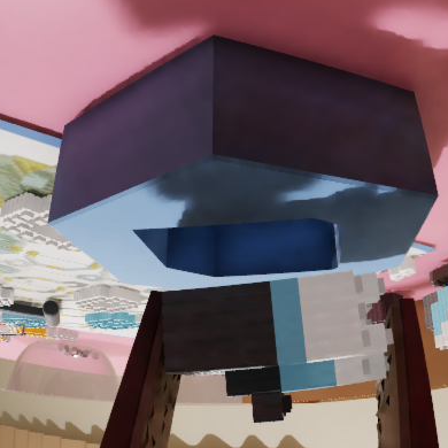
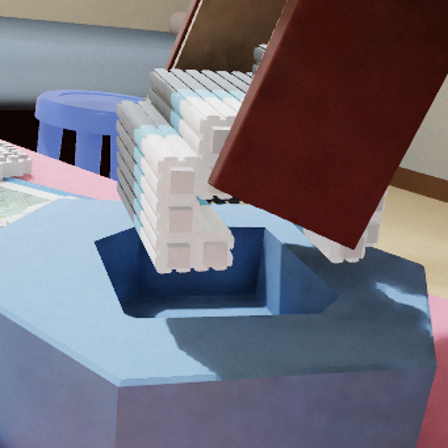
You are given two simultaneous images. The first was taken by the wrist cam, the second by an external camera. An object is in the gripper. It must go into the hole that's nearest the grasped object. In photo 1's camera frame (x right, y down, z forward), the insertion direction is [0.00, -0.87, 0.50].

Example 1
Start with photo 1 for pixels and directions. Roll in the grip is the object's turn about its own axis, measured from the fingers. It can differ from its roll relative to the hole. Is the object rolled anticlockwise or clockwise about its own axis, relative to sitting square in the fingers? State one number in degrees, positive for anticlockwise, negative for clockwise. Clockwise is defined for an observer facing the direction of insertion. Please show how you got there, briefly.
Across its leading end, its midline runs from (183, 305) to (374, 282)
Square in the fingers, that would run from (183, 304) to (374, 283)
So it's rolled about 1° anticlockwise
Answer: 1
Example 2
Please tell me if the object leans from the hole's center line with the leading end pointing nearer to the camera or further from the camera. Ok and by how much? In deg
3 degrees nearer
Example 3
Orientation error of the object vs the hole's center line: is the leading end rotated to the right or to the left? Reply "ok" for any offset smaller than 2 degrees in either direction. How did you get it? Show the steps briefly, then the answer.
Leading end at (278, 295)
20 mm back along its center line: (286, 377)
If it were straight, that would be at (281, 377)
The difference has a component of 5.3 px to the right
At about 4.32 px/mm, that's 5.3 / 4.32 = 1.2 mm
Its rear end leans asin(1.2 / 20) = 3° that way, so its leading end points to the left
Answer: left
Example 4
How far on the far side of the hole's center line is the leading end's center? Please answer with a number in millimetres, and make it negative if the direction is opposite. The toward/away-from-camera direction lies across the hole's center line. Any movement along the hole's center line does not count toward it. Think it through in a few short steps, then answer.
Photo 1: leading end at (278, 295), hole at (248, 253)
Photo 2: leading end at (239, 216), hole at (209, 263)
Let g be the gap along the axis, d the offset away from photo 1's camera, and s the offset to the right in photo 1
s ≈ 7.3 mm
In photo 1 it looks 10.5 mm out along the axis: 0.95 g + 0.32 d - 0.01 s = 10.5
In photo 2 it looks 4.4 mm across the axis (right is positive): -0.97 d + 0.24 s = 4.4
Solving: g = 12.0 mm, d = -2.7 mm
Answer: -2.7
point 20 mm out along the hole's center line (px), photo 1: (249, 330)
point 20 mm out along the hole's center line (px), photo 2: (220, 162)
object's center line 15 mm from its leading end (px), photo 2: (245, 134)
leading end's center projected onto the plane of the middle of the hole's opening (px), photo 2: (231, 278)
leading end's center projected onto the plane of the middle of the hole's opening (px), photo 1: (276, 248)
